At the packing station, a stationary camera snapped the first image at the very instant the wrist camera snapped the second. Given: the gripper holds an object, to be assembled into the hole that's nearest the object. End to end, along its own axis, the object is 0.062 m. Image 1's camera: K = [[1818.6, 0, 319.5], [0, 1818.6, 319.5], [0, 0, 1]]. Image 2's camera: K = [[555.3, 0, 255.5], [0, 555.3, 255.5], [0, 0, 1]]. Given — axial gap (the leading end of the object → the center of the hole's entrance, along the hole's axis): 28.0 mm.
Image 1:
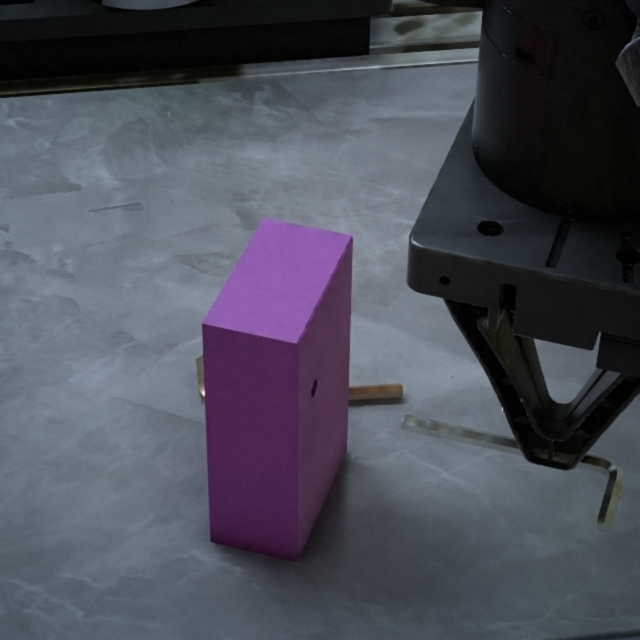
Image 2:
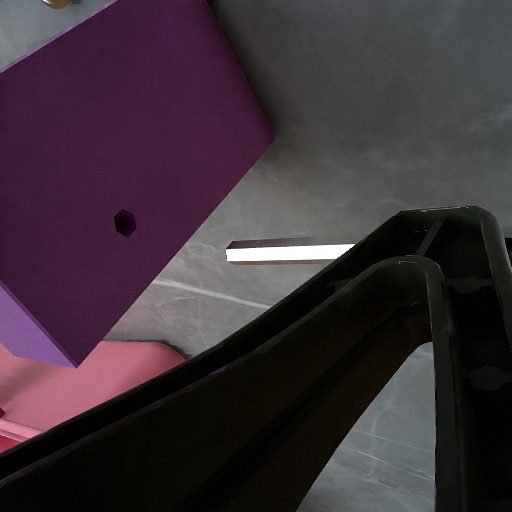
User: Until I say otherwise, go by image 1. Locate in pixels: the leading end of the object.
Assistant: (402,421)

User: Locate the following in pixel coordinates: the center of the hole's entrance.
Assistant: (314,388)

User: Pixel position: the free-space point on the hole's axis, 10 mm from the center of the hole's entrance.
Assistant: (348,396)

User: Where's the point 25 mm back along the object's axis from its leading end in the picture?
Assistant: (491,441)

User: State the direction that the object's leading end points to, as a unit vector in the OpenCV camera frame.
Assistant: [-0.95, -0.20, 0.24]

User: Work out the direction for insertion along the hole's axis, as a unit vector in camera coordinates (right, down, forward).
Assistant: [-0.95, -0.20, 0.23]

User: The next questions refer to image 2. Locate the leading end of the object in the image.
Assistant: (231,253)

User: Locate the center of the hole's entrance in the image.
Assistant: (125,223)

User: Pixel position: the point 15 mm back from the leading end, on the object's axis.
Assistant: (297,251)

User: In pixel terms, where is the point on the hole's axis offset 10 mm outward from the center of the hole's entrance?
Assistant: (154,219)

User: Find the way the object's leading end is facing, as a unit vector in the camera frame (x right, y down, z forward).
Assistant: [-0.75, 0.01, 0.66]

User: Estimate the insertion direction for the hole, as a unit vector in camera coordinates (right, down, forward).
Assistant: [-0.75, 0.03, 0.66]

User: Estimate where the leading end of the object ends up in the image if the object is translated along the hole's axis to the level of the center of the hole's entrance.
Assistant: (139,256)

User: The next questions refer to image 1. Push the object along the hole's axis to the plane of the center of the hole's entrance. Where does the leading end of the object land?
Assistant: (305,400)

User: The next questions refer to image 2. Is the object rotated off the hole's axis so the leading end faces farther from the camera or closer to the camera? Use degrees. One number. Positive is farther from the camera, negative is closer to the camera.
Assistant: 0

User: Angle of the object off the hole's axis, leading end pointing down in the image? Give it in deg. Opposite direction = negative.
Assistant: -1

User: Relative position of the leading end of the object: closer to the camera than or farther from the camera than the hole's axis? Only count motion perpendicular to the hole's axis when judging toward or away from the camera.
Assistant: Farther

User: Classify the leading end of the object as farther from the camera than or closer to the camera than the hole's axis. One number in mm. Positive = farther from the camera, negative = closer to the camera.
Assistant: 2.8

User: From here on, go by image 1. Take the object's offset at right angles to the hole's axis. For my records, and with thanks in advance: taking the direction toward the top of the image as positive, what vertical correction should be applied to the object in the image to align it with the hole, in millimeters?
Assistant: +3.7 mm
